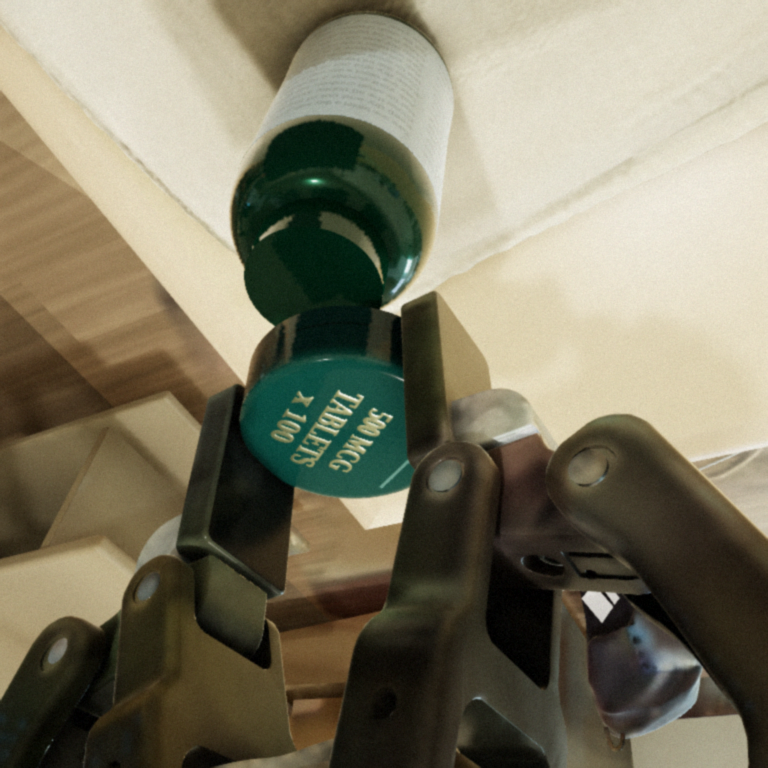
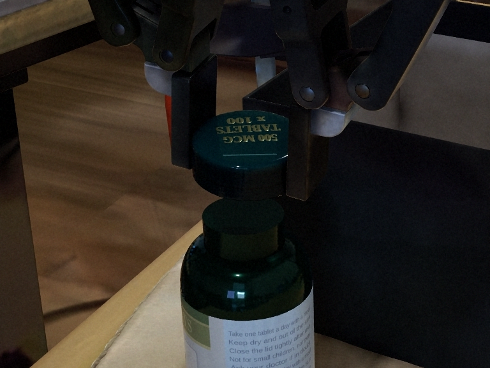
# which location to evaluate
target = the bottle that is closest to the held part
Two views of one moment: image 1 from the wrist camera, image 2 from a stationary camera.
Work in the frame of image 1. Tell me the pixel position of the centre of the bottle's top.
(313, 287)
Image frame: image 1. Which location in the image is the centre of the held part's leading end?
(351, 383)
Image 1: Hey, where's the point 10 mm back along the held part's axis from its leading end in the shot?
(348, 421)
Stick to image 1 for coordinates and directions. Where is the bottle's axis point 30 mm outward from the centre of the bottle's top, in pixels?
(284, 383)
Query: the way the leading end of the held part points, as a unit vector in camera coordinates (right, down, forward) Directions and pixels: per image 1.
[0.03, -0.71, 0.71]
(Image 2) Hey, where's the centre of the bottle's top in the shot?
(243, 214)
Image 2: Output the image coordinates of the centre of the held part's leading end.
(248, 170)
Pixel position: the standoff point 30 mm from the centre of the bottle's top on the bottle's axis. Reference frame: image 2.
(239, 141)
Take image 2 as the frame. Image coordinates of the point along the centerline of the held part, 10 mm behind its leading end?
(248, 146)
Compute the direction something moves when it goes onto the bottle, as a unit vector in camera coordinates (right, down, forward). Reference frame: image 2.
[0.04, 0.88, 0.47]
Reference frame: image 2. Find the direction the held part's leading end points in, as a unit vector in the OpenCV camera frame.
[0.01, 0.84, 0.54]
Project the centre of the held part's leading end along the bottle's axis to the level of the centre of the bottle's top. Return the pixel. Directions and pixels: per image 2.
(251, 230)
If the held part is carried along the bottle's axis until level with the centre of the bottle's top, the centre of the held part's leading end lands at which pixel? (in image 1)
(367, 306)
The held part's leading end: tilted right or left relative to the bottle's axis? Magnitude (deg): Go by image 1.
left, 5 degrees
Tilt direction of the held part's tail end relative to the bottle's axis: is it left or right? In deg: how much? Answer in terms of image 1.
right, 5 degrees
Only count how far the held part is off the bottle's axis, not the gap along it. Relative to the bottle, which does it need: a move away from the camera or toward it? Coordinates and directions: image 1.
toward
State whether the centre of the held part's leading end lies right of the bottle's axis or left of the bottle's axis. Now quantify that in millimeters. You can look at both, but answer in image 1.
right, 12.5 mm
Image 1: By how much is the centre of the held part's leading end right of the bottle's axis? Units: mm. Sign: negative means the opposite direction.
+12.5
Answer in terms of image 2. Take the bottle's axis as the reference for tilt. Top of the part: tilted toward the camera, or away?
Toward
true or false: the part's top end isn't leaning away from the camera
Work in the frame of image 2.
true
